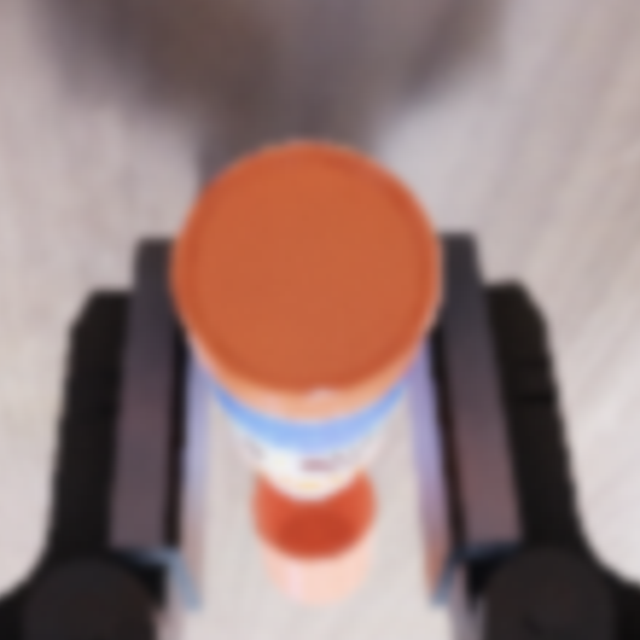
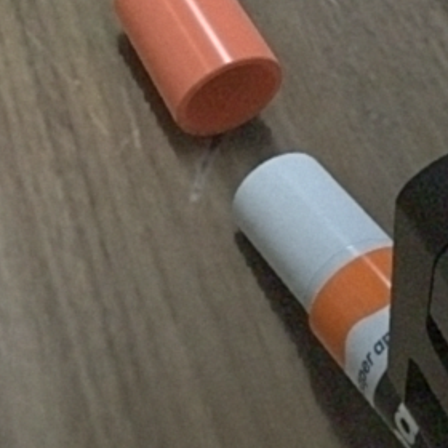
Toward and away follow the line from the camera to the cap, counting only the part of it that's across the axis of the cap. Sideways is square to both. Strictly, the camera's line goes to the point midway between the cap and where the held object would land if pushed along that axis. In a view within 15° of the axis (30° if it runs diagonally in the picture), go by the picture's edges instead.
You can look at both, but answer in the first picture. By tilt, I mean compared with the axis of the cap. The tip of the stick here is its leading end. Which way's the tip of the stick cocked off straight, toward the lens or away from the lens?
Away
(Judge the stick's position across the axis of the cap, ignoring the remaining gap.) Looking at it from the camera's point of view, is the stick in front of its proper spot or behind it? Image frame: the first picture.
behind
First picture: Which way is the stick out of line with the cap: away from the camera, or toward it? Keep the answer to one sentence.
It is out of line away from the camera.
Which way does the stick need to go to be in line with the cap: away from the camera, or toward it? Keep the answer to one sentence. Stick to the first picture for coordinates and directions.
It needs to go toward the camera.
